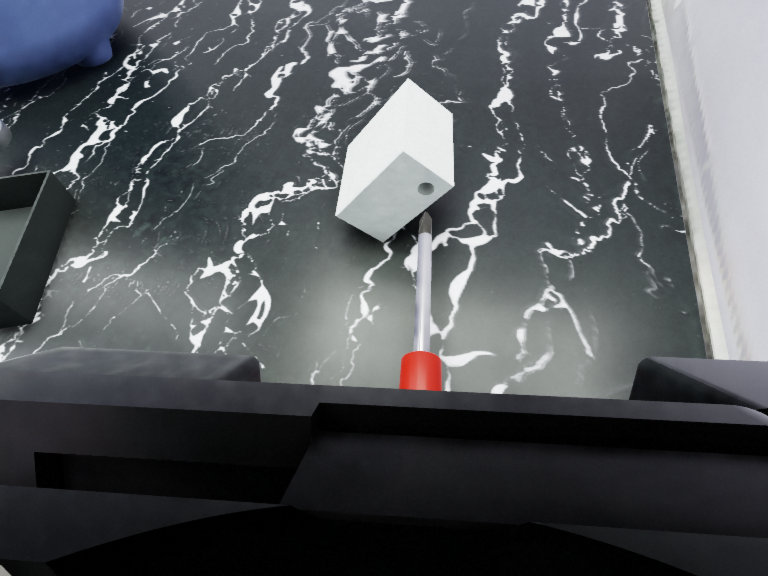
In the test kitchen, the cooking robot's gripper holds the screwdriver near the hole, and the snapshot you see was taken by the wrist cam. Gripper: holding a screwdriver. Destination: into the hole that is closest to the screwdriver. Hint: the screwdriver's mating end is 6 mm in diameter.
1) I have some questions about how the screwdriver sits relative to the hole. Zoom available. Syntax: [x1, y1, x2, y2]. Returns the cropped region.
[380, 160, 480, 260]
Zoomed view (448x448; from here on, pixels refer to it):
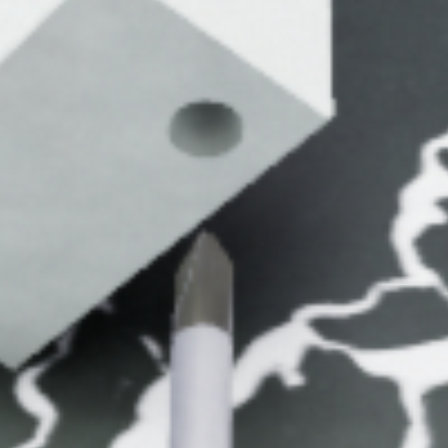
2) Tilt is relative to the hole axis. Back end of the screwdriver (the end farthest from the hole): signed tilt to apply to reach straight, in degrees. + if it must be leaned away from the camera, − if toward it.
3°
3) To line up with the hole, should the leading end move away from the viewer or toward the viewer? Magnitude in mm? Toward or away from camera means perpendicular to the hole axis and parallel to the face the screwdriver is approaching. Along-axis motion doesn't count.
away, 2.6 mm
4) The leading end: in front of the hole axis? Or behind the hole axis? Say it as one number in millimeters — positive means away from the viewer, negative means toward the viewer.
-2.6
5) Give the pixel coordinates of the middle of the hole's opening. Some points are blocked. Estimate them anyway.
[205, 129]
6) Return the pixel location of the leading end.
[205, 235]
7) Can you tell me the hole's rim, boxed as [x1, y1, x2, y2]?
[167, 100, 244, 158]
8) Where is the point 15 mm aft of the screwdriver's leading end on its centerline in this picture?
[202, 338]
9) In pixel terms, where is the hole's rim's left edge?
[167, 129]
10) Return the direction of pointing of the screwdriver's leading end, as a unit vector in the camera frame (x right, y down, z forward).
[0.08, -0.79, 0.61]
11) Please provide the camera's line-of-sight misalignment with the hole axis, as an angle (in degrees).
43 degrees
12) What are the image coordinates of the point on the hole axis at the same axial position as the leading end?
[202, 253]
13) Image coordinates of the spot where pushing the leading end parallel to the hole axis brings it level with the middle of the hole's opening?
[208, 111]
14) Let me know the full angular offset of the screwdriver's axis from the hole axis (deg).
3 degrees
